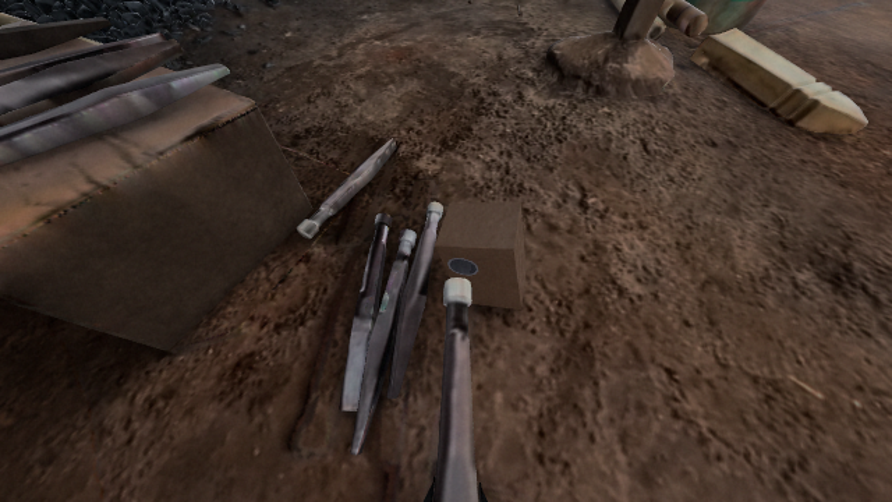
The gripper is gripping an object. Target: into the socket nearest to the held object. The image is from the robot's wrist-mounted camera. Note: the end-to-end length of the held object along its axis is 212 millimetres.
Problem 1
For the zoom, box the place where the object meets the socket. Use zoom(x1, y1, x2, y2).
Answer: zoom(350, 210, 540, 400)
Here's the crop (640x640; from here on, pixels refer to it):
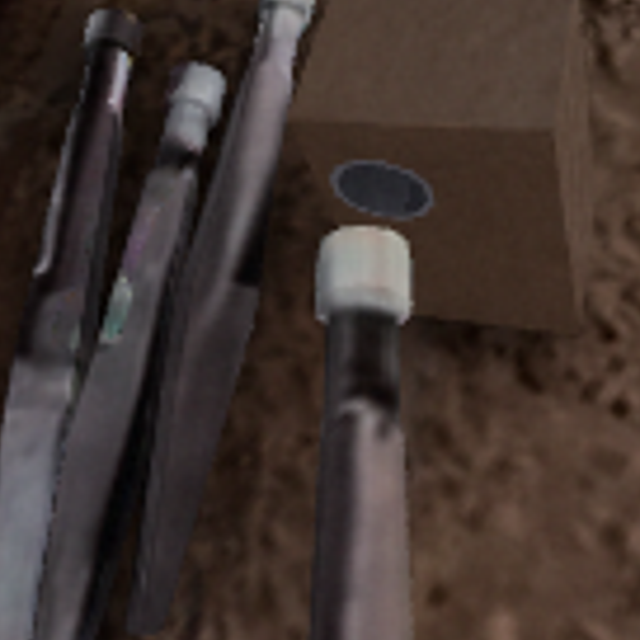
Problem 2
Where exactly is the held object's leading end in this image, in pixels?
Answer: (364, 245)
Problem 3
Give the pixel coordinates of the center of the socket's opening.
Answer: (381, 190)
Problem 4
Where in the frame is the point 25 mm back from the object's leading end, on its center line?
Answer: (362, 348)
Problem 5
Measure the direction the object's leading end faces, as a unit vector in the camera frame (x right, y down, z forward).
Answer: [0.04, -0.76, 0.65]
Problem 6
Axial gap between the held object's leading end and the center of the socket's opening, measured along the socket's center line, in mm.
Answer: 22.4 mm
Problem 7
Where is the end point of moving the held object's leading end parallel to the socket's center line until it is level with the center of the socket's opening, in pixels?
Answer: (386, 163)
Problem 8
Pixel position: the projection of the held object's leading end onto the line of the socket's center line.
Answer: (360, 270)
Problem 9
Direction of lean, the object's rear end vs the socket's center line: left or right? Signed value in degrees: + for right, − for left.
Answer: +12.0
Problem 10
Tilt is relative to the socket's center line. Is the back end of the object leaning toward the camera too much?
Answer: Yes
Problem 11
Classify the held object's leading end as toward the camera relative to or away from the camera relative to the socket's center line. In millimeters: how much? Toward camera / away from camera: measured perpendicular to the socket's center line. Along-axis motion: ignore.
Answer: Can't tell exactly from this view: probably between 18.0 mm toward and 8.0 mm toward. A closer look or another angle would help.
